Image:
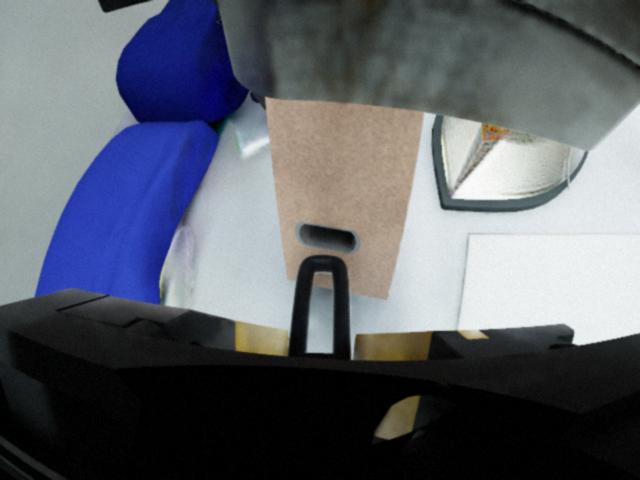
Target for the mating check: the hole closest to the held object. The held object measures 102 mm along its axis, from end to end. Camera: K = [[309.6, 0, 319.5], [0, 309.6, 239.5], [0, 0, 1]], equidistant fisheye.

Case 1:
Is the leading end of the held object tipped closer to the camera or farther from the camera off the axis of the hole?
closer
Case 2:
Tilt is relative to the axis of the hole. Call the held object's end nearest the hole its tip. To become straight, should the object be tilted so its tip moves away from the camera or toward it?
It should be tilted so its tip moves away from the camera.
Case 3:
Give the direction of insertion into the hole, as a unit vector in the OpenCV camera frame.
[0.27, -0.65, 0.71]
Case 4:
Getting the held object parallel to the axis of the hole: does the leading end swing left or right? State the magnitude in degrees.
right, 15.2 degrees
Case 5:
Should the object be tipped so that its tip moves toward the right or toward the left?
Its tip should move toward the right.
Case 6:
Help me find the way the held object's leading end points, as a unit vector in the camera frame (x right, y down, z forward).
[0.04, -0.79, 0.61]
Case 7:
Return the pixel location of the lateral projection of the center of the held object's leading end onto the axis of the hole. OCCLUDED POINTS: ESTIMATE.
(324, 245)
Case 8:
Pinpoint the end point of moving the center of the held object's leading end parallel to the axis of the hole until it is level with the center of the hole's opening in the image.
(326, 249)
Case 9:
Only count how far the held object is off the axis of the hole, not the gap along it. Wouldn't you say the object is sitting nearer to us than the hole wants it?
No
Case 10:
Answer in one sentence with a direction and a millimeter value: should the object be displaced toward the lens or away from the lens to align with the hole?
It should be displaced 6 mm toward the lens.
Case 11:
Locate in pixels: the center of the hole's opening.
(327, 238)
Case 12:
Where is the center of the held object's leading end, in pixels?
(323, 257)
